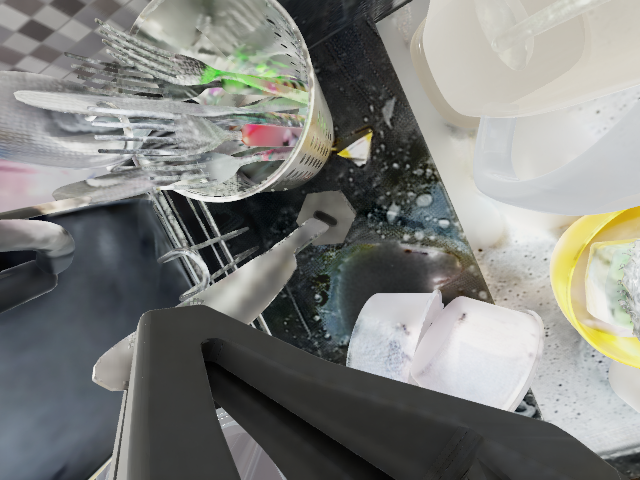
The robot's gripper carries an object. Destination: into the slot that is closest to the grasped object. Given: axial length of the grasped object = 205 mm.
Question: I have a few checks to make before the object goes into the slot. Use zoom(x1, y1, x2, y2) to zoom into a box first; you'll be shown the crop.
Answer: zoom(270, 170, 370, 270)
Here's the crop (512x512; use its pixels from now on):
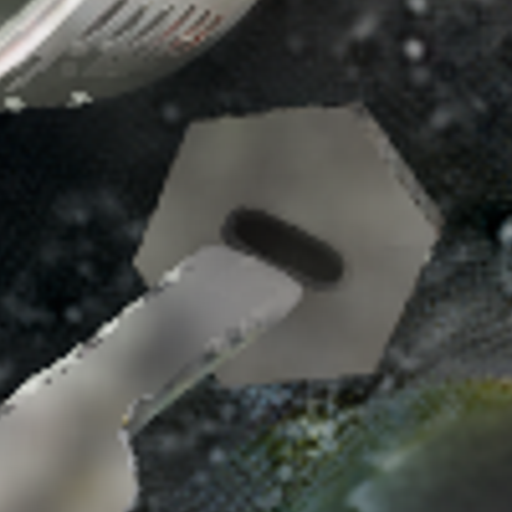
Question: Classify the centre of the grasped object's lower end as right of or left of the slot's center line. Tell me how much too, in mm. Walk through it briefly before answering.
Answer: Leading end at (259, 267), slot at (282, 249)
Gap along the axis ≈ 18.4 mm
Pushed straight in, it lands at (274, 255)
Its miss has a component of 8.1 px left
Scale that way ≈ 5.49 px/mm
Offset = 8.1 / 5.49 = 1.5 mm
Answer: Left, 1.5 mm
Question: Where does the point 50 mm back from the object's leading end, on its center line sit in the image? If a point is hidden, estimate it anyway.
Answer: (201, 318)
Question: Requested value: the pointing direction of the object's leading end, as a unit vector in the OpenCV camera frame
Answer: [0.16, -0.20, 0.97]
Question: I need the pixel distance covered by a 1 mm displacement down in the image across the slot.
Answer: 5.5
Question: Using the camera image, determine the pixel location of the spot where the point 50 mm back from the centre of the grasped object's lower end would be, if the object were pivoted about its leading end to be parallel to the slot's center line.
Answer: (204, 313)
